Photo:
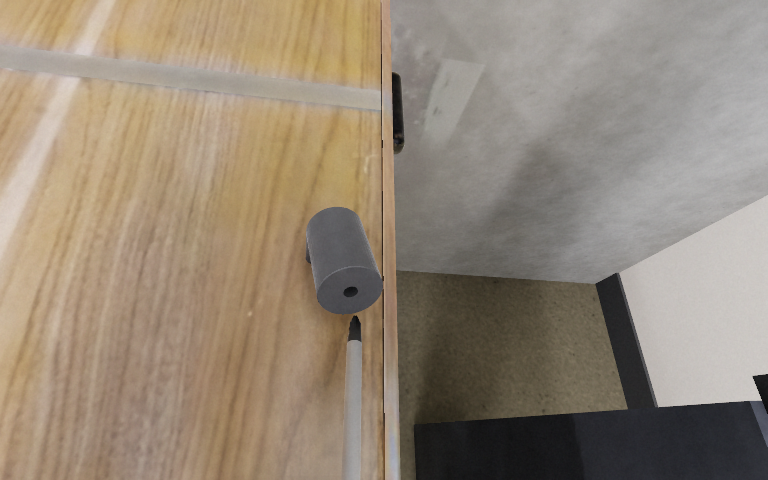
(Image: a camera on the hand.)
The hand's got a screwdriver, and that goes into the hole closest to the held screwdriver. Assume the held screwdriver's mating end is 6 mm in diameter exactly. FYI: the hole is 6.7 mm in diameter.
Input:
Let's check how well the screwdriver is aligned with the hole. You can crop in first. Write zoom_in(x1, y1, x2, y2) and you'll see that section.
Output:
zoom_in(300, 250, 400, 350)
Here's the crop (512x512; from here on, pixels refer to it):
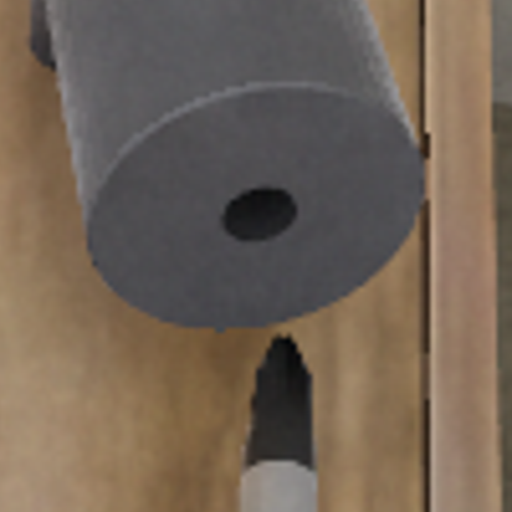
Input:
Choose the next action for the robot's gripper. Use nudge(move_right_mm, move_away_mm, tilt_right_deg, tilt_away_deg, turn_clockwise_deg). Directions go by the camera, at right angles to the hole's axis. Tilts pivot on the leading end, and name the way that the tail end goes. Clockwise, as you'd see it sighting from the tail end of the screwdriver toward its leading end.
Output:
nudge(0.7, -2.6, 13, 0, 0)
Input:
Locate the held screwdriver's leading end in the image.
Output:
(282, 339)
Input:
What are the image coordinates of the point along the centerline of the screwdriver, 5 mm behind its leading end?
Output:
(281, 388)
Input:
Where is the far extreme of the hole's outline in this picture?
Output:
(266, 240)
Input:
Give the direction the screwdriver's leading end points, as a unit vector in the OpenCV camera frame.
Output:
[-0.03, -0.66, 0.75]
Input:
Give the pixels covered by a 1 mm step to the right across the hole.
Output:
11.6
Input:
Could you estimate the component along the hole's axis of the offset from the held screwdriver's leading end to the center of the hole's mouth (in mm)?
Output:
11.9 mm
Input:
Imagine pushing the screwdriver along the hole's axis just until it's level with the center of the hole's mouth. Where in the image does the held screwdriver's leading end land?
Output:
(256, 236)
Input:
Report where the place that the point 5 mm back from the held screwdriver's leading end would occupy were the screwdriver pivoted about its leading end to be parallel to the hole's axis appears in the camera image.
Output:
(294, 385)
